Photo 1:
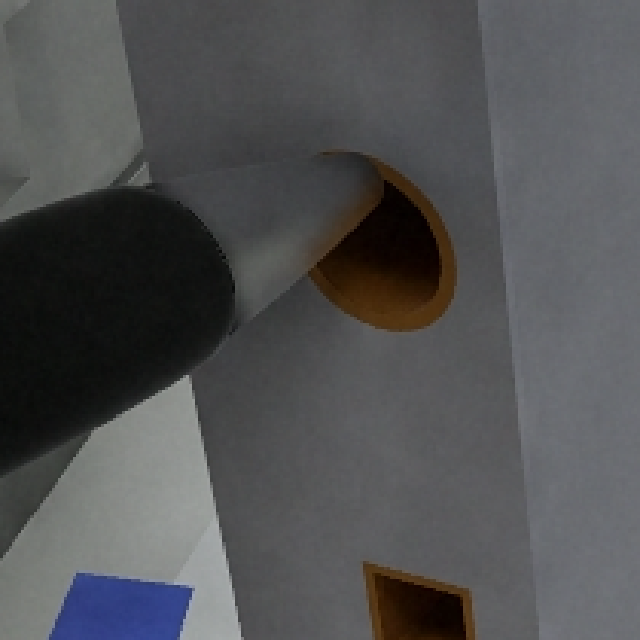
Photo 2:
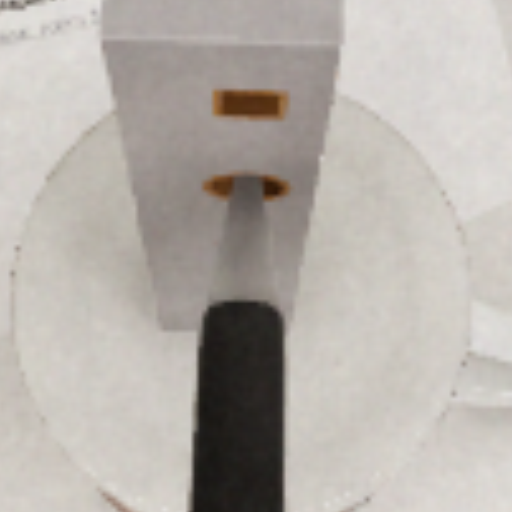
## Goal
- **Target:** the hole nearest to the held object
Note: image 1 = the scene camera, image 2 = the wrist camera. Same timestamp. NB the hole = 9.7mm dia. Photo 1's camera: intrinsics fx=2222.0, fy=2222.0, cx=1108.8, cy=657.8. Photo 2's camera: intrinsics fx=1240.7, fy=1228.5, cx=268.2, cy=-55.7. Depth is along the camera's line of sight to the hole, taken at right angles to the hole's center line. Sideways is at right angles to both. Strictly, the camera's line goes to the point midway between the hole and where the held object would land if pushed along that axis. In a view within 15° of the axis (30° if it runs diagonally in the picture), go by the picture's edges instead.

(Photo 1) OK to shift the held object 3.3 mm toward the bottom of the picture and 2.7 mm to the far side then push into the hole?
Not yet. Tilt the held object's back end 5 degrees toward the bottom of the picture and 4 degrees to the far side, pivoting on its leading end. Then make that move, and guide it straight in.
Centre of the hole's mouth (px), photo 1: (370,243)
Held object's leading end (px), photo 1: (359,180)
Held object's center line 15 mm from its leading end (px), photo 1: (197,256)
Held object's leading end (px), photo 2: (247,179)
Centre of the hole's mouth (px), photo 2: (246,187)
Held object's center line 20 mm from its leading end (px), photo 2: (242,328)
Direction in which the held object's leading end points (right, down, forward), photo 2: [0.02, -0.80, 0.60]
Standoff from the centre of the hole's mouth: 0.3 mm
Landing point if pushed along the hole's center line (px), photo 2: (247,177)
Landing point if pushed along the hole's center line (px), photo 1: (362,179)

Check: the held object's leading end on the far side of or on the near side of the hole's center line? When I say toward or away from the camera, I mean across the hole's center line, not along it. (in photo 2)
Near side
